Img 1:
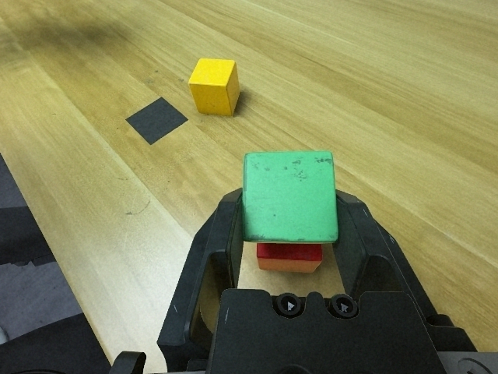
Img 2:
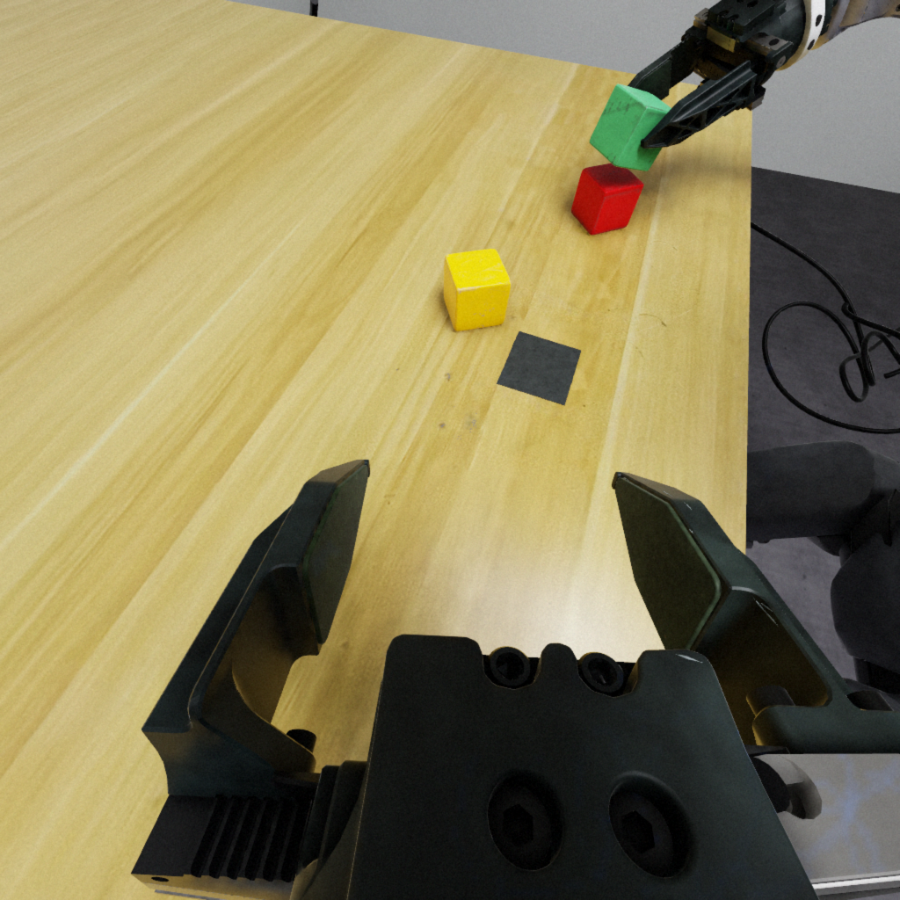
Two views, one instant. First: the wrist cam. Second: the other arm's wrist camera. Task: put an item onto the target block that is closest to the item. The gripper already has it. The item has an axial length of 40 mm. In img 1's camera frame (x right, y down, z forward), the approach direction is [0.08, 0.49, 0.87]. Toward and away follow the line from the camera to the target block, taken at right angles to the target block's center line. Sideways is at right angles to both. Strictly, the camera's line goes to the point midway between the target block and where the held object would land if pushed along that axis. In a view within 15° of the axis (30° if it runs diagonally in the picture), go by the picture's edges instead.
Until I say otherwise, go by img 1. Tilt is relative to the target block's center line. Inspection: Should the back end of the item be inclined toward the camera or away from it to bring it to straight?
The back end should be inclined 15.4° away from the camera.
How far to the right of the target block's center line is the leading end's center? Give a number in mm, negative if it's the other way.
-5
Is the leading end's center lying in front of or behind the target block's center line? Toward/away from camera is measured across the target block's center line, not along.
Behind
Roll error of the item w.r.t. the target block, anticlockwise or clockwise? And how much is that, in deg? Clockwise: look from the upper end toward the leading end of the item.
Anticlockwise, 1.8 degrees
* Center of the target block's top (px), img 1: x=288, y=227
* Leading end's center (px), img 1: x=284, y=208
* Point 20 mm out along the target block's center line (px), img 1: x=291, y=215
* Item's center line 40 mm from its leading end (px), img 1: x=288, y=194
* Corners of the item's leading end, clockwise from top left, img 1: x=250, y=176, x=317, y=175, x=320, y=243, x=249, y=242
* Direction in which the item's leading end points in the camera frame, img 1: [0.10, 0.24, 0.97]
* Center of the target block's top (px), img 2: x=613, y=175
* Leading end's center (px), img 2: x=617, y=157
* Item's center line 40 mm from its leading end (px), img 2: x=649, y=99
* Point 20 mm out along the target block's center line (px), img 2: x=622, y=150
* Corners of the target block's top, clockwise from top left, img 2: x=581, y=167, x=620, y=160, x=645, y=183, x=606, y=192
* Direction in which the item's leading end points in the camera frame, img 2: [-0.28, 0.56, 0.78]
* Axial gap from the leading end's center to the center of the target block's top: 17 mm
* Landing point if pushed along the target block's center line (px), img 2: x=610, y=178
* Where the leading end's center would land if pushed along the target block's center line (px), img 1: x=282, y=219
